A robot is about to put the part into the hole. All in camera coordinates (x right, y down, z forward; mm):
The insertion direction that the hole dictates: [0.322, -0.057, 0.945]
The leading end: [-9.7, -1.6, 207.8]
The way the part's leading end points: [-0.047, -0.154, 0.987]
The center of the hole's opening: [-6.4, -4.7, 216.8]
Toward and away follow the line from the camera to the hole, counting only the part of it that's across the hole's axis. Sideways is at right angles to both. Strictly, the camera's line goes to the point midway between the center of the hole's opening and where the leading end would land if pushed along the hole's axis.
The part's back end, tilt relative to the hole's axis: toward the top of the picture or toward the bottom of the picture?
down
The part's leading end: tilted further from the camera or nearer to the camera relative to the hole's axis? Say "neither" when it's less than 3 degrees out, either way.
further
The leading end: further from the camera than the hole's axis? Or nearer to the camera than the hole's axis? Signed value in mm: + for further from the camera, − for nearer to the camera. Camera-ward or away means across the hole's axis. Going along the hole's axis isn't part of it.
0.5
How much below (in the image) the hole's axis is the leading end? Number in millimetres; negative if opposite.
2.4
